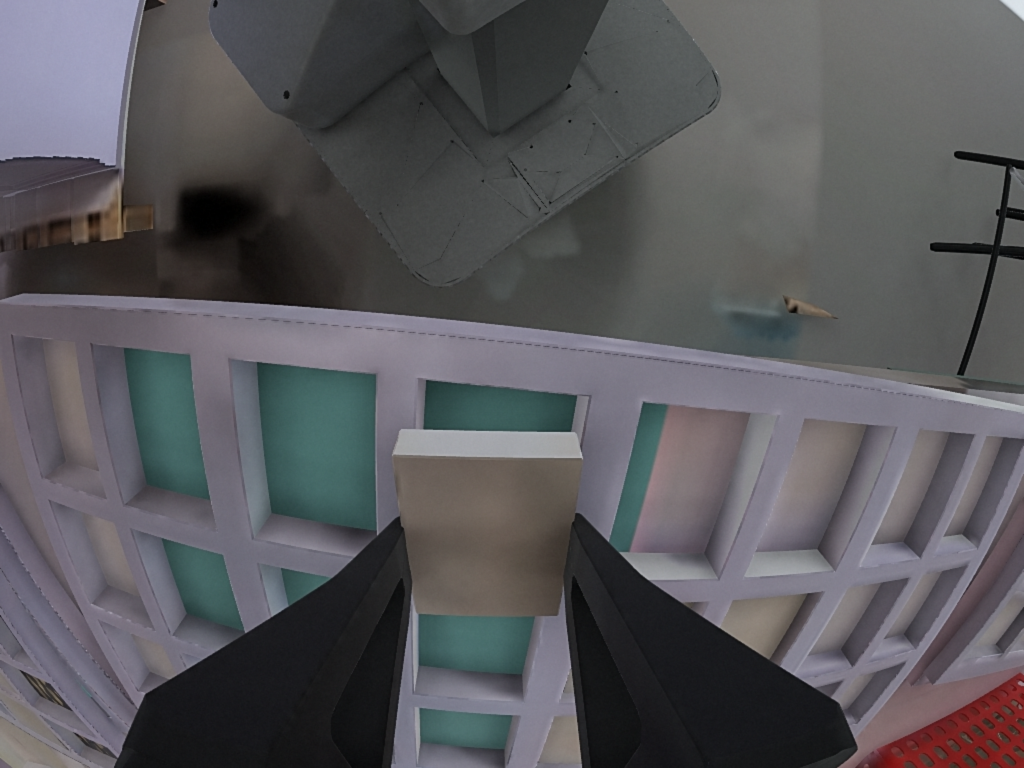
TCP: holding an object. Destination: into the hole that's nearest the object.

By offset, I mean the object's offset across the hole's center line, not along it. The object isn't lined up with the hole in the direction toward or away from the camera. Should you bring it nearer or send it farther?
Nearer
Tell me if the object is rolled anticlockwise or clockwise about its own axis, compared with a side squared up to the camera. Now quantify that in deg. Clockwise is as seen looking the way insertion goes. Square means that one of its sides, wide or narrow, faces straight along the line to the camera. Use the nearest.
Anticlockwise, 1 degree
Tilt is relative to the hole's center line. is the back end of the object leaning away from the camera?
yes
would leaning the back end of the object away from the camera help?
no
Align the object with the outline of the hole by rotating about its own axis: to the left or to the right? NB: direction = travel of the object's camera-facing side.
Right
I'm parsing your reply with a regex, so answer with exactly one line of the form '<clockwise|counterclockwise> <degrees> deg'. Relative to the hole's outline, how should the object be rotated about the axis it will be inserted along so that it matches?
clockwise 5 deg
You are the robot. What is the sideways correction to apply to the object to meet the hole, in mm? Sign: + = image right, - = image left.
+0.8 mm
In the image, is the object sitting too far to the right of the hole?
No
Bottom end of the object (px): (487, 521)
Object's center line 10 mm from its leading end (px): (486, 551)
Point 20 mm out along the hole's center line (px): (490, 538)
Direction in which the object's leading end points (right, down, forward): [-0.02, -0.46, 0.89]
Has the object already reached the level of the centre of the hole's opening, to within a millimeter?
No
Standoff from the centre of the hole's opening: 9.6 mm
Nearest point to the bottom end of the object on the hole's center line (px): (491, 512)
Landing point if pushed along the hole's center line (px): (488, 499)
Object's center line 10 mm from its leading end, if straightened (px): (486, 546)
